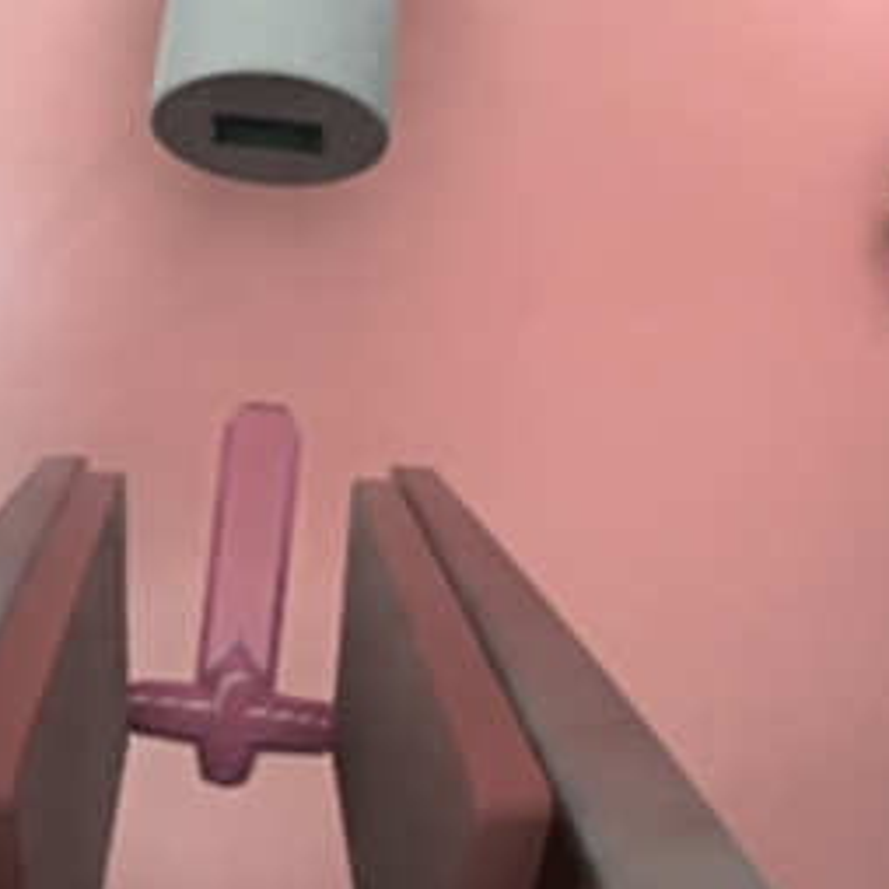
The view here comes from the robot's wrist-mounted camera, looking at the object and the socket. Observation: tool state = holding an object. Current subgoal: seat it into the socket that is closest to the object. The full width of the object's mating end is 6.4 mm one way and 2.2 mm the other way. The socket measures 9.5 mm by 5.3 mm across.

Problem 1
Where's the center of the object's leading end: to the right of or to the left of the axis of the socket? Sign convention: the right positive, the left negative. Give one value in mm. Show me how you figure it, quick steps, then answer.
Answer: Leading end at [265, 406], socket at [268, 134]
Gap along the axis ≈ 22.9 mm
Pushed straight in, it lands at [290, 160]
Its miss has a component of 24.4 px to the right
Scale that way ≈ 11.7 px/mm
Offset = 24.4 / 11.7 = 2.1 mm
Final answer: 2.1

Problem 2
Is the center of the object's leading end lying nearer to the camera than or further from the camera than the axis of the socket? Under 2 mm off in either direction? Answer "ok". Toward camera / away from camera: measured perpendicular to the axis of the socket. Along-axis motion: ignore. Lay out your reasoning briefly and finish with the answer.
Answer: Leading end at [265, 406], socket at [268, 134]
Gap along the axis ≈ 22.9 mm
Pushed straight in, it lands at [290, 160]
Its miss has a component of 23.5 px further from the camera
Scale that way ≈ 5.4 px/mm
Offset = 23.5 / 5.4 = 4.4 mm
Final answer: Further

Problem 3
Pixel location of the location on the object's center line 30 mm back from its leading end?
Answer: [224, 772]

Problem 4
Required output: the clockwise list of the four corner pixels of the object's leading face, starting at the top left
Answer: [231, 400], [300, 408], [298, 413], [231, 405]

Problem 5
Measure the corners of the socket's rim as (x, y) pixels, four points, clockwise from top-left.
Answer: [211, 113], [328, 125], [322, 155], [212, 143]

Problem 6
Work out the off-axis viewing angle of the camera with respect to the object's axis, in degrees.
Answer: 77 degrees

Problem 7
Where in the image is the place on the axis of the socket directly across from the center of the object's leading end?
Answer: [240, 390]
